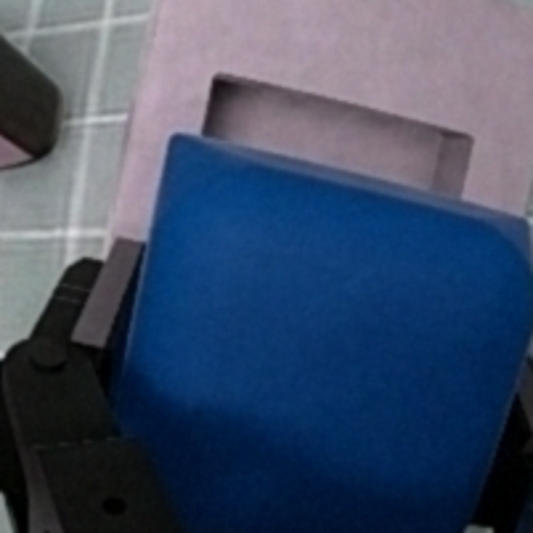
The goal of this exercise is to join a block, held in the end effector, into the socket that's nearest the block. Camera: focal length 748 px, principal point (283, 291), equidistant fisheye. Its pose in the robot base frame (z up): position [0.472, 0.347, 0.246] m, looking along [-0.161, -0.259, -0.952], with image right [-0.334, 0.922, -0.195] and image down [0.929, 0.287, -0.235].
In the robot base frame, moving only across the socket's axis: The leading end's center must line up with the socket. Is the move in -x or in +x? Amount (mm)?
-x, 14.6 mm
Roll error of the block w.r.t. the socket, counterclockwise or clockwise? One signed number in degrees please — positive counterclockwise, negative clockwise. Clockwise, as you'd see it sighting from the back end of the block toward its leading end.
-1.3
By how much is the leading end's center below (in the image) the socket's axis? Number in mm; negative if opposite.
10.9
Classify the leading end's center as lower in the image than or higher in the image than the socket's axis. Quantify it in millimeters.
Lower, 10.9 mm
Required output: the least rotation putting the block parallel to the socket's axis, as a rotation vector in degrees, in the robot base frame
[-11, -1, 5]
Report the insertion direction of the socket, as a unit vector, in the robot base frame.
[-0.27, -0.56, -0.79]
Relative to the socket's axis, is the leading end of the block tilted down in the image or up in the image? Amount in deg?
Down, 1.8°
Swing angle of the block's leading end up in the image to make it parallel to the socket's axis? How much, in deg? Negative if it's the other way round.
1.8
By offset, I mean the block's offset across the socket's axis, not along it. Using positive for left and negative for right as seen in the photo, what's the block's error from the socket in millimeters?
+12.3 mm
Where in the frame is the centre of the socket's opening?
(323, 243)
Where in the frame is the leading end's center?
(296, 309)
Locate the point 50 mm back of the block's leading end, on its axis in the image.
(324, 384)
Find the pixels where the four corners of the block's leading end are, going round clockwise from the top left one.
(184, 132), (470, 201), (395, 465), (126, 413)
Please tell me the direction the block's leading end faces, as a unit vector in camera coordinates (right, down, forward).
[-0.07, -0.20, 0.98]
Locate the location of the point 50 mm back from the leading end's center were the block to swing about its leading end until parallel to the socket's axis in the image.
(387, 389)
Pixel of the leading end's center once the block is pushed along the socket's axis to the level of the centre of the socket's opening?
(274, 290)
